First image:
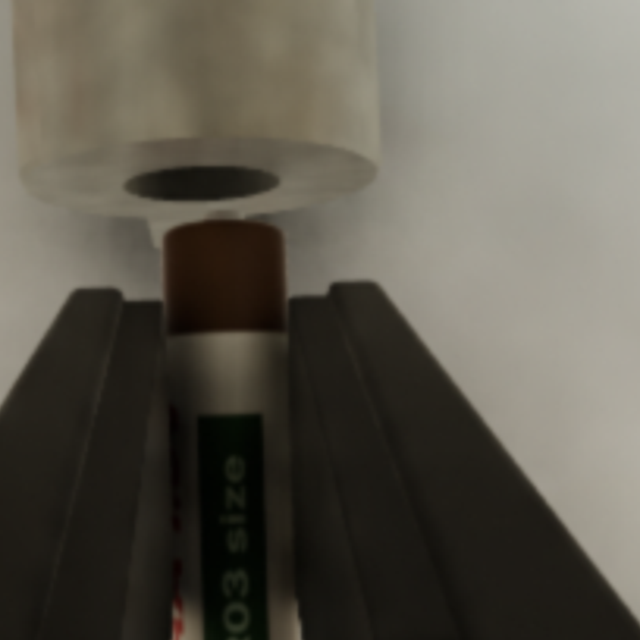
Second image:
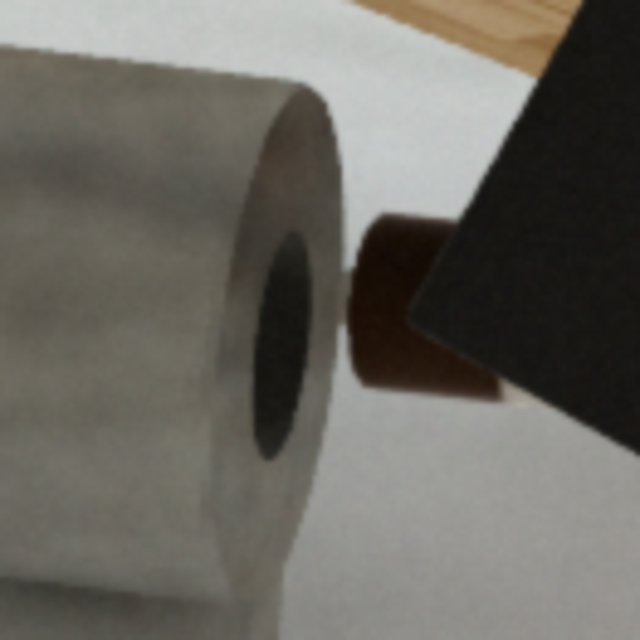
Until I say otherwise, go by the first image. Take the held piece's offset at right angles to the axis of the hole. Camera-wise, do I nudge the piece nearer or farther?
farther
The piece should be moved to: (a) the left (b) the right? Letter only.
a
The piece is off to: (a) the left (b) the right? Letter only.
b
